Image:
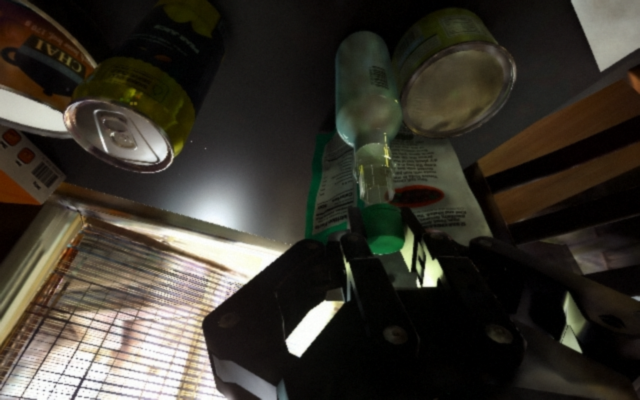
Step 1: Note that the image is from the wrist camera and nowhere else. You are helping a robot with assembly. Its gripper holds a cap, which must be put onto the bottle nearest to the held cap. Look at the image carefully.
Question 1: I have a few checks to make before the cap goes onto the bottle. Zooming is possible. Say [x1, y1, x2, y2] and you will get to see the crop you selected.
[310, 170, 420, 280]
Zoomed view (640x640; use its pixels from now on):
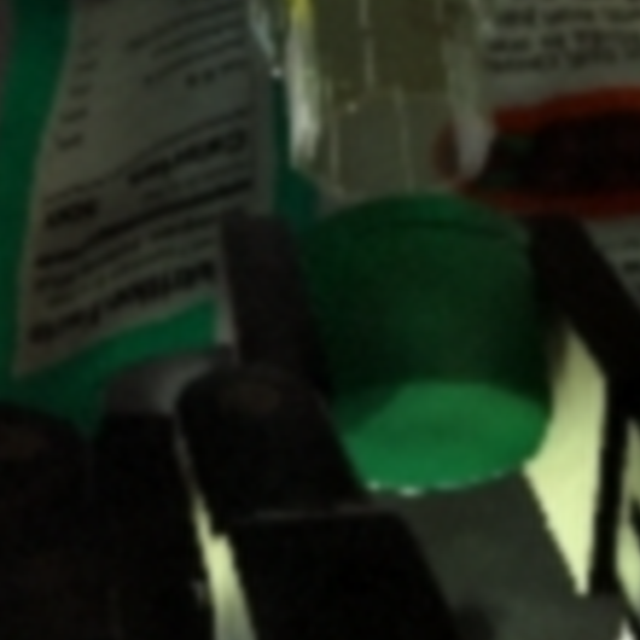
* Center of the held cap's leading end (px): (406, 262)
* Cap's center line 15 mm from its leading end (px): (422, 394)
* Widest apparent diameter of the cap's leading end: 247 px
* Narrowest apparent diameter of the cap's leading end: 130 px
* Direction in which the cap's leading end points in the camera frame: [0.02, -0.81, 0.59]
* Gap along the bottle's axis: 9 mm
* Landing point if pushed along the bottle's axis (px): (397, 188)
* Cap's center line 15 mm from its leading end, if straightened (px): (421, 394)
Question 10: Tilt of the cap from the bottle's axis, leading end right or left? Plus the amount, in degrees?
0 degrees
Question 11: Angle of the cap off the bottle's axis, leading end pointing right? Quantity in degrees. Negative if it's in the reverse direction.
0
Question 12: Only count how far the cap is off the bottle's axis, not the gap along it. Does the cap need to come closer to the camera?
Yes.
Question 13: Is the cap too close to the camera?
No.
